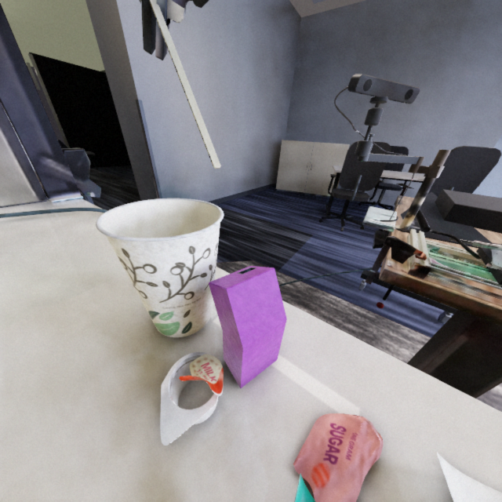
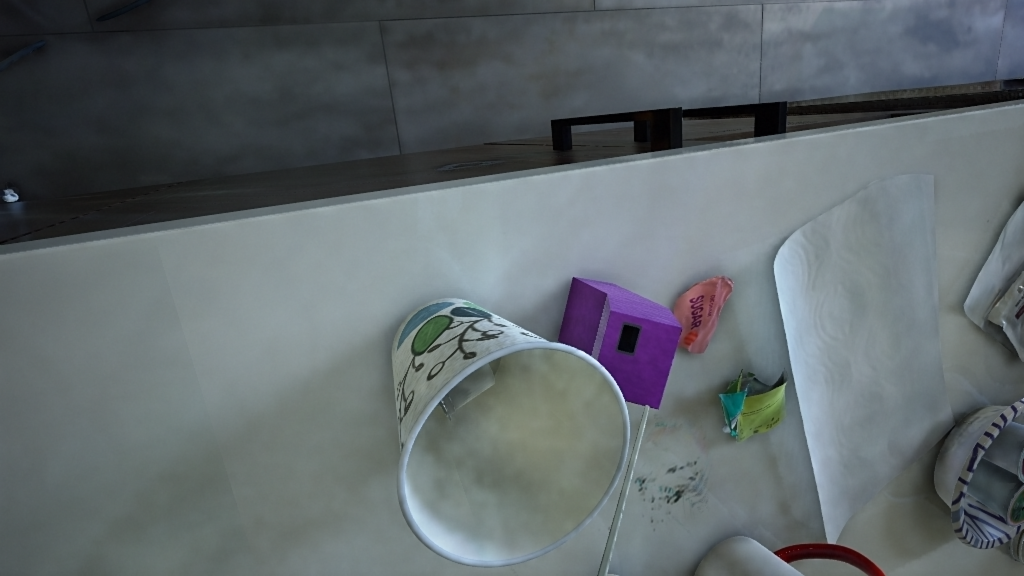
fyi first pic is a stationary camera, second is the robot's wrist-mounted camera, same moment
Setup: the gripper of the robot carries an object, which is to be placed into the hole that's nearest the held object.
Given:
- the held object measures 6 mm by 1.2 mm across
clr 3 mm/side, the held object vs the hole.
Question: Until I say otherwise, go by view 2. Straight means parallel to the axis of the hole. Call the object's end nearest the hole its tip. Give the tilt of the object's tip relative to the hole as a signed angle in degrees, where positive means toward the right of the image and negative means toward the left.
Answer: +10°
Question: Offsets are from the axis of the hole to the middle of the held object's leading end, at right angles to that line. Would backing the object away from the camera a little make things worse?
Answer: Yes
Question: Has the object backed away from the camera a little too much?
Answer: Yes
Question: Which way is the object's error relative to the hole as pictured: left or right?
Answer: Left
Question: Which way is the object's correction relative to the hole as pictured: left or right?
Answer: Right
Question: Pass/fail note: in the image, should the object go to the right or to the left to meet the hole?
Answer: To the right
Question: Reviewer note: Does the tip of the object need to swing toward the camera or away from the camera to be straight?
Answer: The tip needs to swing 5° toward the camera.
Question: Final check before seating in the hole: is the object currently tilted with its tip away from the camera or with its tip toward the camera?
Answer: It is tilted with its tip 5° away from the camera.
